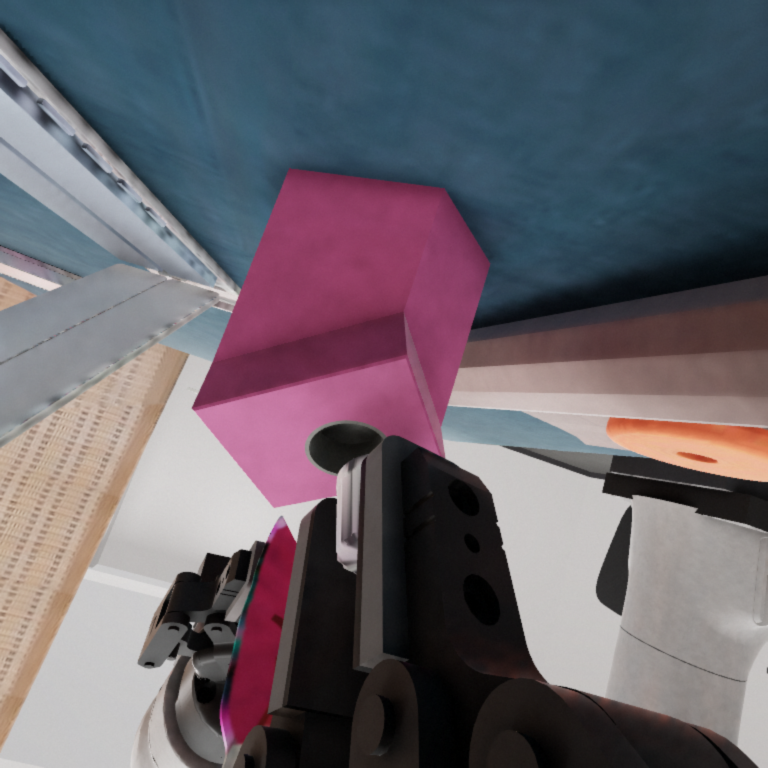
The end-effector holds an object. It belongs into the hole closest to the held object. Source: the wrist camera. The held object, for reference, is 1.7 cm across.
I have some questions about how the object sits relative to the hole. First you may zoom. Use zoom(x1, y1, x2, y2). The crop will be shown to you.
zoom(250, 290, 520, 560)
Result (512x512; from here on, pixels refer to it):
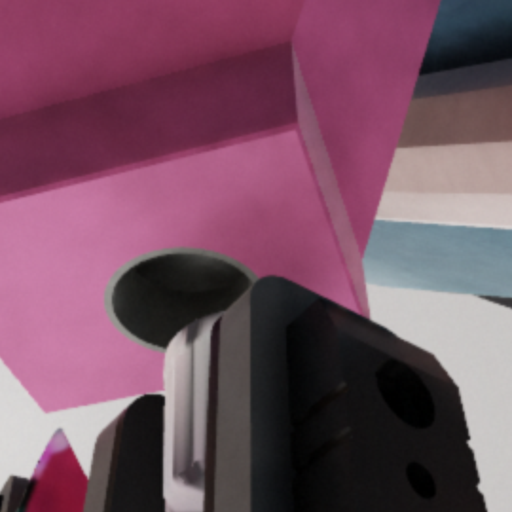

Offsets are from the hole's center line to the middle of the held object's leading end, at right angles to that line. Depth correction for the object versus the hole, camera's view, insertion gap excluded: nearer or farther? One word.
farther

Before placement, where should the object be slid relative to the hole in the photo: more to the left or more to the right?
It should be slid more to the left.

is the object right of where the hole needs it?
yes

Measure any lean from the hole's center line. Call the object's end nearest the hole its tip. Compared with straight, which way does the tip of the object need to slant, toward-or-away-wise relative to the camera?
Toward the camera
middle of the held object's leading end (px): (240, 363)
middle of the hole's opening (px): (186, 304)
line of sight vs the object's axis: 49°
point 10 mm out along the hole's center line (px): (182, 368)
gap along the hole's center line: 14 mm
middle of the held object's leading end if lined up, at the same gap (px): (180, 396)
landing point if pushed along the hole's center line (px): (240, 271)
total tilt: 5°
